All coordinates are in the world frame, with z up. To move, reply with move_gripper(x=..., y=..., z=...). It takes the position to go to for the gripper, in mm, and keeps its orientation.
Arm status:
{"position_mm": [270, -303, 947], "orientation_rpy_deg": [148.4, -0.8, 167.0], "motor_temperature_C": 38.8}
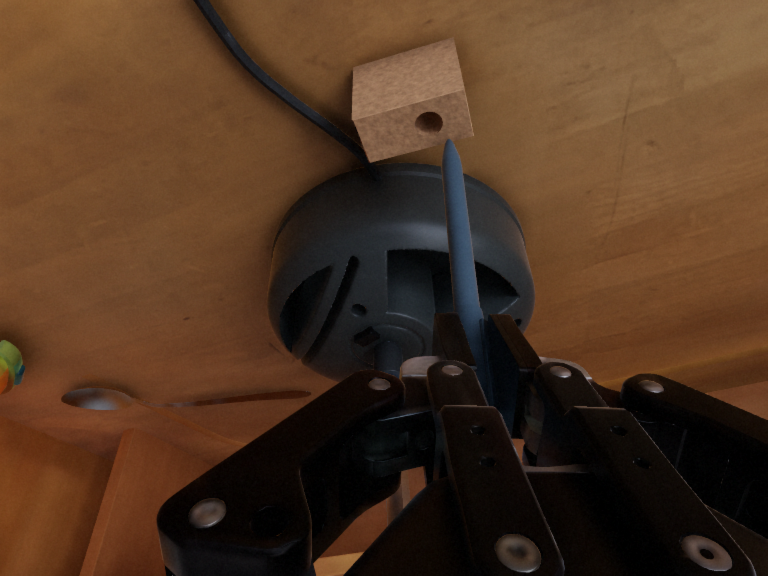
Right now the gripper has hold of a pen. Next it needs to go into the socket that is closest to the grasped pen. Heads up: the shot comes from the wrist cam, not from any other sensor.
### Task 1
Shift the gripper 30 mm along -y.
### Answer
move_gripper(x=270, y=-333, z=947)
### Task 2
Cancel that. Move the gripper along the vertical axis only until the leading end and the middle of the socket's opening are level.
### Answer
move_gripper(x=270, y=-303, z=944)
